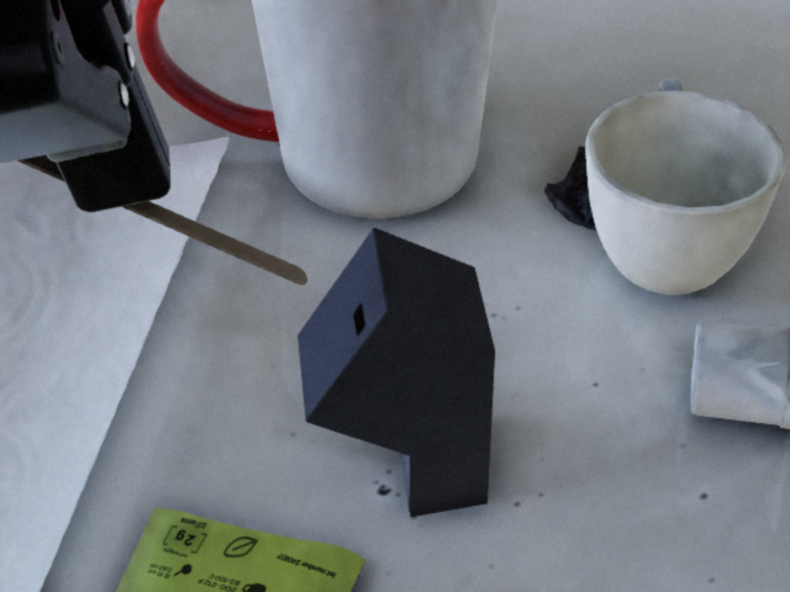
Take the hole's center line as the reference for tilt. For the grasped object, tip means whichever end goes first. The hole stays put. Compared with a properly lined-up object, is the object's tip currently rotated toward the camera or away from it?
The tip is rotated 10° away from the camera.

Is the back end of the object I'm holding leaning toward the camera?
Yes.

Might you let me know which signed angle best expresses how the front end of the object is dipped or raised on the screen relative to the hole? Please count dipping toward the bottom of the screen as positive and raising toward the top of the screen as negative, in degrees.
+3°

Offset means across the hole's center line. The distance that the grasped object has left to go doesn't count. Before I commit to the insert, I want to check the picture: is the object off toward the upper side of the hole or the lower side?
It's off toward the upper side in the picture.

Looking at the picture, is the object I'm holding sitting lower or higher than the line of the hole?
higher
